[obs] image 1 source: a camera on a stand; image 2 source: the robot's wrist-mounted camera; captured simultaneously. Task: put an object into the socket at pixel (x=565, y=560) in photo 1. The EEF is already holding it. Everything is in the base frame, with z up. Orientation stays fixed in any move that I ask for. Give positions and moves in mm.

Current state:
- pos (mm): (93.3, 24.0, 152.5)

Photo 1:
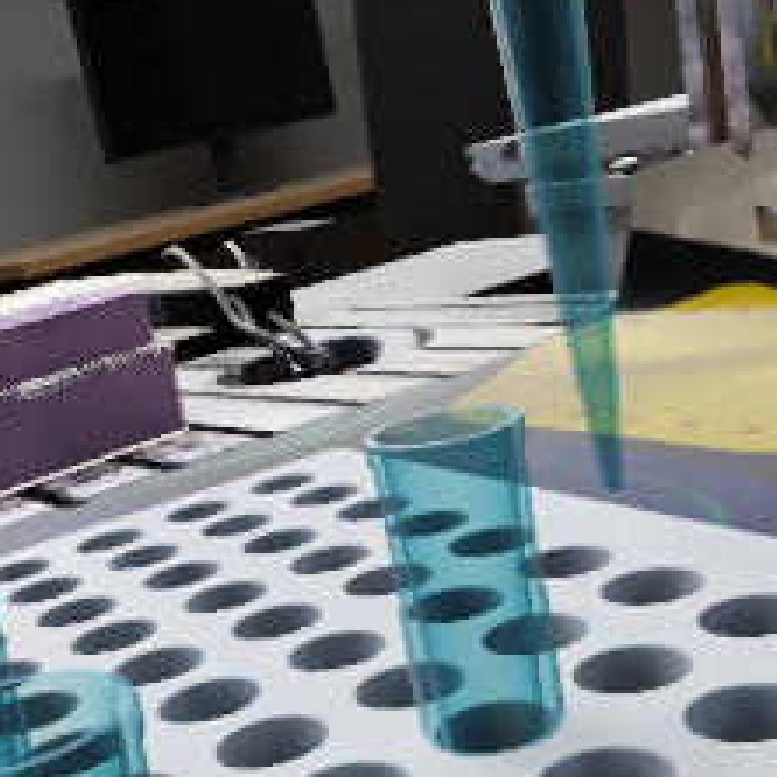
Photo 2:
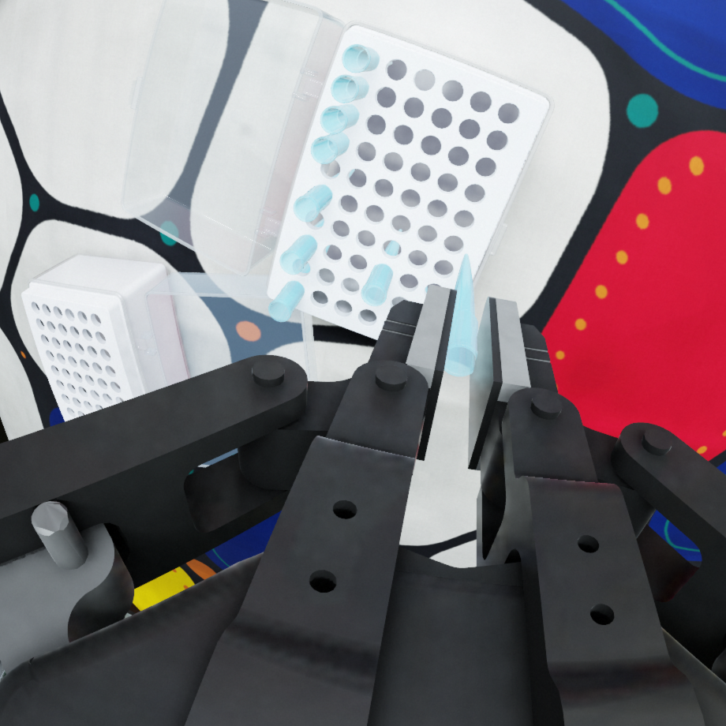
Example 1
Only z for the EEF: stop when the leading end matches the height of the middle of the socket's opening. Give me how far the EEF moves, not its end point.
(0.0, 0.0, -4.1)

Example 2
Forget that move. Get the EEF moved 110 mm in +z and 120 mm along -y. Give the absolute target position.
(93.3, -96.0, 262.5)
